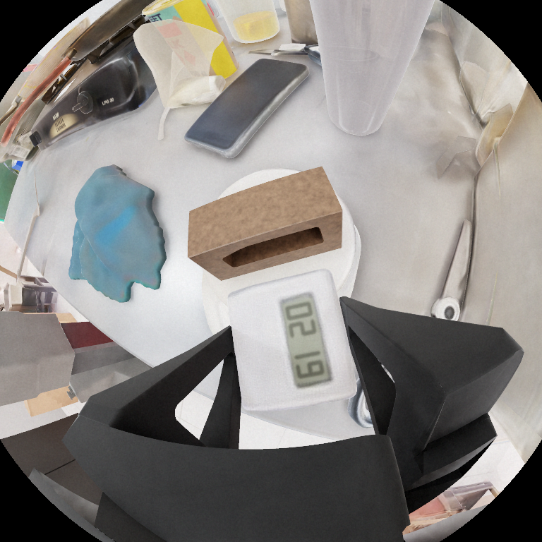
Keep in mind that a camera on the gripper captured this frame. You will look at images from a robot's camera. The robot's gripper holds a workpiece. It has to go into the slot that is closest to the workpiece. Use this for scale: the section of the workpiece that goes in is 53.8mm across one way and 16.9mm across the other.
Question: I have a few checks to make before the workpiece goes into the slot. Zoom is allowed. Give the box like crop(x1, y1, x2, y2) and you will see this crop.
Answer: crop(90, 150, 400, 460)
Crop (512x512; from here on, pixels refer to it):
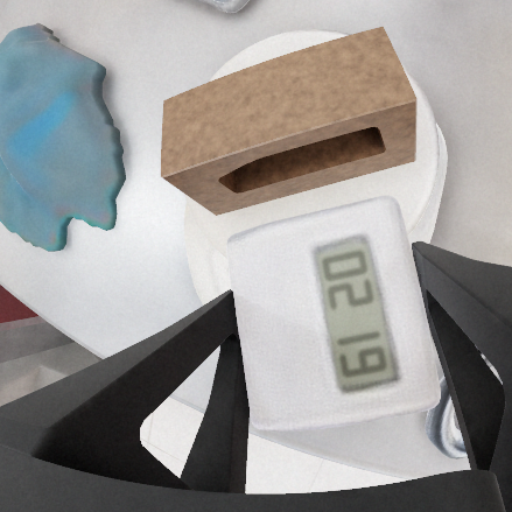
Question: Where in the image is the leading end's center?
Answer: (311, 218)
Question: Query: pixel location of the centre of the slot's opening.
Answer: (300, 162)
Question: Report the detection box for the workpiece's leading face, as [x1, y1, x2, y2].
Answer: [227, 193, 396, 241]
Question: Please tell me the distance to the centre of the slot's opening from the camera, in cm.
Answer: 11.5 cm
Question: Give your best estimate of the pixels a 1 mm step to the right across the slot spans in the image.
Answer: 3.2
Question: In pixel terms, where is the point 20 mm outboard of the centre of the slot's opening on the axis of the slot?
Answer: (311, 220)
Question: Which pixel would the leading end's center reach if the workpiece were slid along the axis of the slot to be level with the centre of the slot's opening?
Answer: (300, 164)
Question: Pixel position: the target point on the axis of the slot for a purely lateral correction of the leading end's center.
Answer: (311, 216)
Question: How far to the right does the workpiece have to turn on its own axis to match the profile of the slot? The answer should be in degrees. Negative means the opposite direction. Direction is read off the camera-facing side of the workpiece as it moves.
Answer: -1
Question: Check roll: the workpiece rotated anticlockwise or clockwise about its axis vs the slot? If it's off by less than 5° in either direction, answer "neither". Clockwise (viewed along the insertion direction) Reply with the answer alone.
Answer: neither
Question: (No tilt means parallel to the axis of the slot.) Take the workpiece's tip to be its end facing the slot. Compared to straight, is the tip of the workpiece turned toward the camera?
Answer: Yes
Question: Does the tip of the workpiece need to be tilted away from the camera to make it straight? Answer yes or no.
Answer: yes
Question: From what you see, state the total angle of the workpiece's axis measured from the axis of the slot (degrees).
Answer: 4
